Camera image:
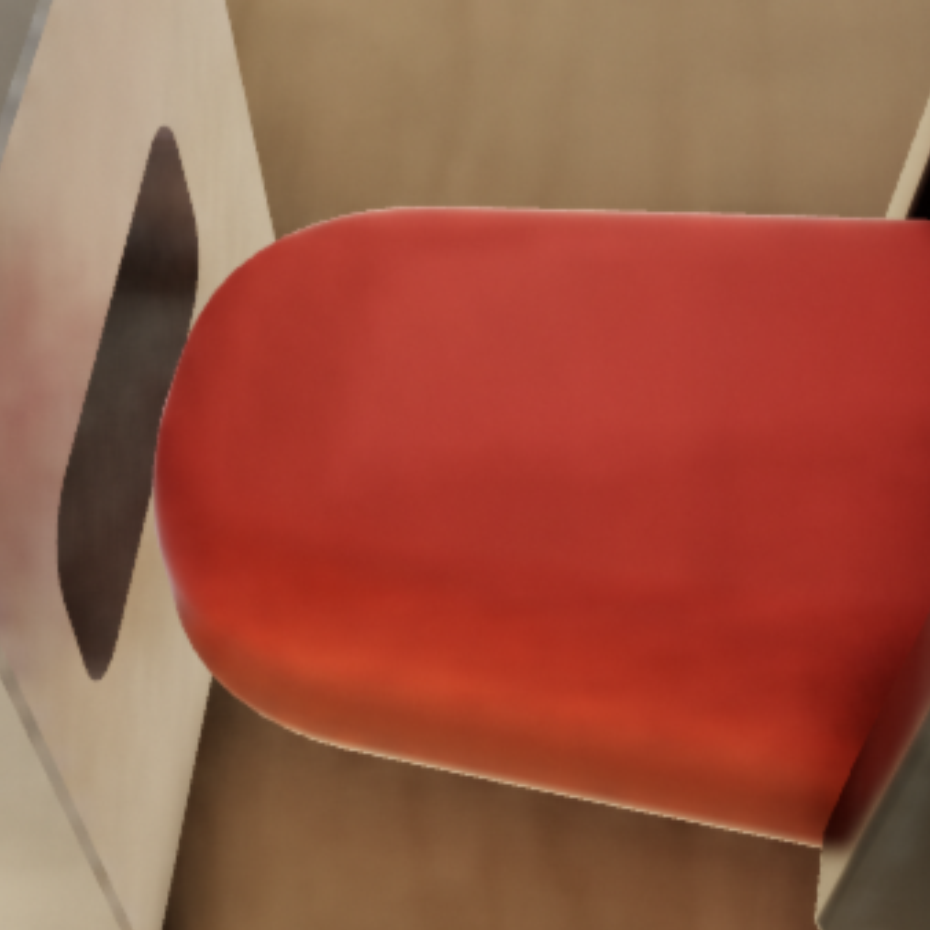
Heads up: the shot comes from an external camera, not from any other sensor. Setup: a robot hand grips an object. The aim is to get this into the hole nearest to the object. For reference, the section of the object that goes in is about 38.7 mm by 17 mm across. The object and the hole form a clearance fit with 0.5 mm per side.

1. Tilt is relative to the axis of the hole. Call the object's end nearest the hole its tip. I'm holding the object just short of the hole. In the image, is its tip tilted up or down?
Up

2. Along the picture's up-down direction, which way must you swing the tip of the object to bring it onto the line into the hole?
Downward

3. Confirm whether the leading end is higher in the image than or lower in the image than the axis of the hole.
lower

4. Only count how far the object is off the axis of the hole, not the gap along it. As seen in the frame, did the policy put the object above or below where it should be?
Below

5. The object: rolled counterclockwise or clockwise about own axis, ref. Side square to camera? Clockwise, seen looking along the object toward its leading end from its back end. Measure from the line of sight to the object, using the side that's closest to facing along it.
clockwise

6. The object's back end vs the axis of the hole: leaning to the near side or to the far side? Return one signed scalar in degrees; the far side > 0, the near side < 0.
-3

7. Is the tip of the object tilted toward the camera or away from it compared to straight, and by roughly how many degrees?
Away from the camera, 3°
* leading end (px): (182, 440)
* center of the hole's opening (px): (134, 390)
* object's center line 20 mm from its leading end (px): (471, 471)
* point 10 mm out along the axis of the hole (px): (275, 397)
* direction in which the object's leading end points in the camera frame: [-0.94, -0.09, 0.34]
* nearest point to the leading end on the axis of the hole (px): (182, 392)
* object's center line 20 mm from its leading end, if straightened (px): (474, 455)
